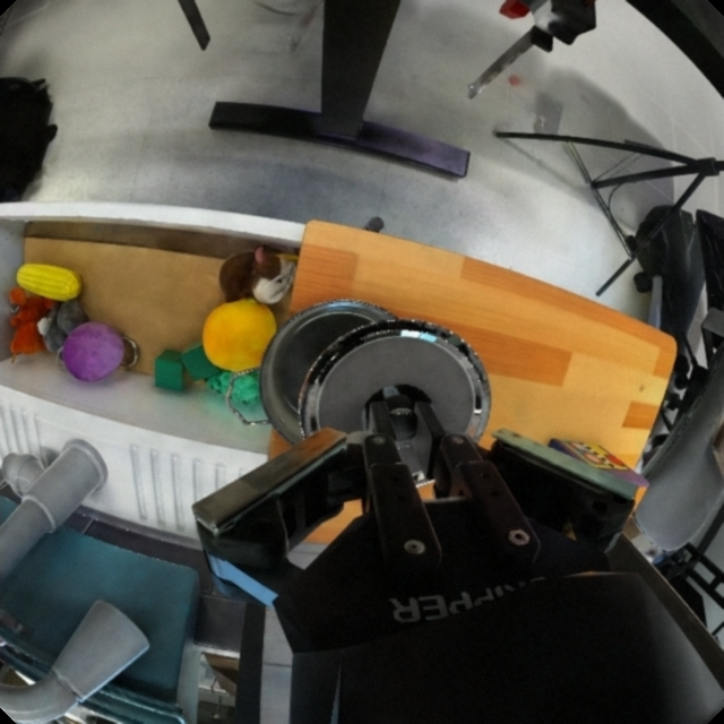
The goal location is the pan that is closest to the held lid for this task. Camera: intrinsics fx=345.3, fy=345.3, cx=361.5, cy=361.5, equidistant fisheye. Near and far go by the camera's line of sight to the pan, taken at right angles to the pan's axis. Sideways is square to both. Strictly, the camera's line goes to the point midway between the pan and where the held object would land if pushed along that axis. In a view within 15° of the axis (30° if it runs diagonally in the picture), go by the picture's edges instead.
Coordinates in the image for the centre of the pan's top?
(344, 387)
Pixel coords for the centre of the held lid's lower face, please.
(397, 414)
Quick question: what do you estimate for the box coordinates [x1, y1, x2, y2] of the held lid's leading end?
[300, 318, 488, 488]
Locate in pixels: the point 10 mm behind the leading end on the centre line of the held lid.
(400, 424)
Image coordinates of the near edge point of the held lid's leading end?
(364, 324)
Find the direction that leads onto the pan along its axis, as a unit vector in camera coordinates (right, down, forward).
[-0.12, -0.26, 0.96]
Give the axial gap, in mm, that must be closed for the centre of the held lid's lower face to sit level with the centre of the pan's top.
31.0 mm
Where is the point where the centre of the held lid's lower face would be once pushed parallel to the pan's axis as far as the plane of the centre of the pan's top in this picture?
(385, 393)
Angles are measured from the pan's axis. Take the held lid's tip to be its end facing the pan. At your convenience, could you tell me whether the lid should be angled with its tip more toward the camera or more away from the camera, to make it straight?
Away
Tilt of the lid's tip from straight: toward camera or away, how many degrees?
Toward, 3°
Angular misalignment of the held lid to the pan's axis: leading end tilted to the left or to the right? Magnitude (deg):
6° right
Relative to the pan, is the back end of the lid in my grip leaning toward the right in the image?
No
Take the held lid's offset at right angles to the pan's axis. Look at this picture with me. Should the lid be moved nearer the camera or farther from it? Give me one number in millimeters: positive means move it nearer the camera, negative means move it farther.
+13.0 mm
